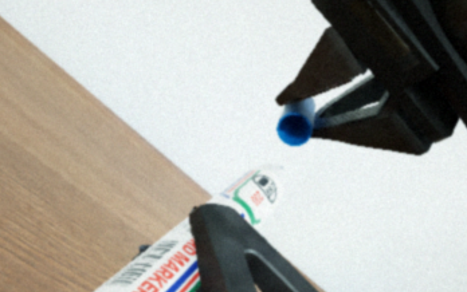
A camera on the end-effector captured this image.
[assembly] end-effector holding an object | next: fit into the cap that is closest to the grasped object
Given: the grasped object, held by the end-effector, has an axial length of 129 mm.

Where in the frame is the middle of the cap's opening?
(294, 129)
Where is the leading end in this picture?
(281, 168)
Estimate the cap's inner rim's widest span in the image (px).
32
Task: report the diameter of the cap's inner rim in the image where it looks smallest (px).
30
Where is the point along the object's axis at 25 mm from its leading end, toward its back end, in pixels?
(263, 186)
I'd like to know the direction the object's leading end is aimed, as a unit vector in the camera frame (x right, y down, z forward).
[0.18, -0.19, 0.97]
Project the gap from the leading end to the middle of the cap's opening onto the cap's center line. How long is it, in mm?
26 mm
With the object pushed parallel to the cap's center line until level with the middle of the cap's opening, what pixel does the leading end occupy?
(287, 146)
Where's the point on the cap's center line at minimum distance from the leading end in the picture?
(288, 150)
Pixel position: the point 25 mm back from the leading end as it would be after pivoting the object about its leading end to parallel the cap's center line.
(273, 196)
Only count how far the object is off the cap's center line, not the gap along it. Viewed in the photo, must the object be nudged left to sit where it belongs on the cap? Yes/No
No
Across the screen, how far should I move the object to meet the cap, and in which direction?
1 mm to the right
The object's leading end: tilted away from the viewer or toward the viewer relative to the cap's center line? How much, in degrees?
5° away
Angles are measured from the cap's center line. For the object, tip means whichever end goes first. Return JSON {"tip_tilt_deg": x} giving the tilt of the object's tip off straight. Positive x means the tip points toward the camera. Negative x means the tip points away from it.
{"tip_tilt_deg": -5}
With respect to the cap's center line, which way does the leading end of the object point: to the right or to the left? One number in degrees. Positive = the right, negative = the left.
10
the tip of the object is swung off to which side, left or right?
right
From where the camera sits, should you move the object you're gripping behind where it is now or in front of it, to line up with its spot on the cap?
In front
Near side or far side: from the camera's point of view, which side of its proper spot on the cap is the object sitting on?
Far side
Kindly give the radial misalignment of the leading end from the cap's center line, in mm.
8
